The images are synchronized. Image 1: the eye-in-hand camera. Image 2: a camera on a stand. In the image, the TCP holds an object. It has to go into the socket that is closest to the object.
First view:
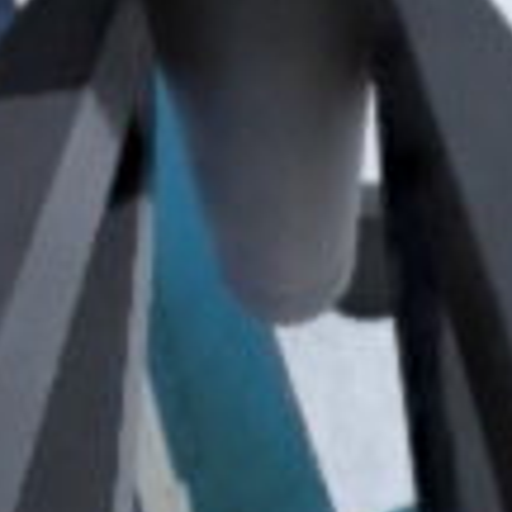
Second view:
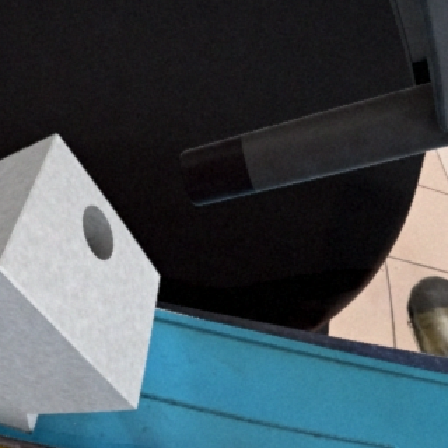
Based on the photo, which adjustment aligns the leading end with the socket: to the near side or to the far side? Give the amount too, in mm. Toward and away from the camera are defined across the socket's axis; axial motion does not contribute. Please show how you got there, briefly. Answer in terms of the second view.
Leading end at (188, 179), socket at (98, 232)
Gap along the axis ≈ 29.9 mm
Pushed straight in, it lands at (104, 207)
Its miss has a component of 13.4 px to the far side
Scale that way ≈ 1.48 px/mm
Offset = 13.4 / 1.48 = 9.1 mm
=> near side, 9.1 mm
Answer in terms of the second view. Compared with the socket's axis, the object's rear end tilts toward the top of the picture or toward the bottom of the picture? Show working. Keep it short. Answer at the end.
Leading end at (188, 179)
50 mm back along its center line: (352, 136)
If it were straight, that would be at (348, 123)
The difference has a component of 14.0 px toward the bottom of the picture
At about 3.79 px/mm, that's 14.0 / 3.79 = 3.7 mm
Its rear end leans asin(3.7 / 50) = 4° that way, so its leading end points toward the top of the picture
=> down
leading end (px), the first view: (284, 250)
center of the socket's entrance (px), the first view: (365, 249)
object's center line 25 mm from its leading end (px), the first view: (279, 195)
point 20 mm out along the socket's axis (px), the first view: (369, 226)
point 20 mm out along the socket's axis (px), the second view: (156, 214)
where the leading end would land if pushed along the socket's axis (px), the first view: (289, 282)
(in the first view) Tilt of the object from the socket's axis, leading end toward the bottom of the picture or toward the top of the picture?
down
